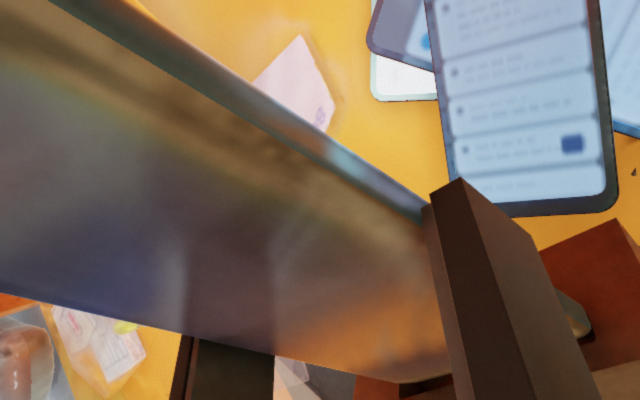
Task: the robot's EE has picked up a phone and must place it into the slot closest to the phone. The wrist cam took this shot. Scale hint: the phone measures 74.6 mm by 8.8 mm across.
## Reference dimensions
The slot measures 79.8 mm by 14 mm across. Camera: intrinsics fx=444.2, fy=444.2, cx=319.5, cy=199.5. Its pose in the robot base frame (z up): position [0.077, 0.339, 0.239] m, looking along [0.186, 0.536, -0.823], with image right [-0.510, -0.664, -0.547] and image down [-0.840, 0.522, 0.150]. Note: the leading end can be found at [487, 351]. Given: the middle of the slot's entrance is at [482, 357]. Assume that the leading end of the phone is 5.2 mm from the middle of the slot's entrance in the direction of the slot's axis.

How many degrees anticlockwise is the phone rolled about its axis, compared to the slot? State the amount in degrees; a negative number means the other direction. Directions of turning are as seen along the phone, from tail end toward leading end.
-1
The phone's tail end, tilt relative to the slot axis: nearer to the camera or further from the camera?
Nearer
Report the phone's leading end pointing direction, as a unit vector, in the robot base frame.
[-0.57, 0.05, -0.82]
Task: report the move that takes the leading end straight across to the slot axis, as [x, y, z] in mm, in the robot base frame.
[1.6, 5.2, -2.0]
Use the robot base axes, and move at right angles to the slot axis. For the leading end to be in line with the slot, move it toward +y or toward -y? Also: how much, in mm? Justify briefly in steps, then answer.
Move toward the bottom of the picture ≈ 2.9 mm, along [-0.28, 0.83, 0.49]
Move further from the camera ≈ 5.0 mm, along [0.47, 0.56, -0.68]
y: 2.9 × 0.83 + 5.0 × 0.56 = 5.2 mm
Final answer: +y, 5.2 mm
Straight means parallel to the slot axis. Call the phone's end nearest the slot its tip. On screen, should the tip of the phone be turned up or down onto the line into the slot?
down
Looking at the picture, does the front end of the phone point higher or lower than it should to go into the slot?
higher
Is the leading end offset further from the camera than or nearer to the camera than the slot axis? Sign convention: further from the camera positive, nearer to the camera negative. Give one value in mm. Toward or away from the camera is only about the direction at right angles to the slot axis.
-5.0
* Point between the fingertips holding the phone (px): [328, 294]
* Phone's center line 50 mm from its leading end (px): [405, 320]
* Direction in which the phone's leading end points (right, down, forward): [0.71, 0.38, 0.59]
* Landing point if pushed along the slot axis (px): [496, 359]
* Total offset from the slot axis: 5.8 mm
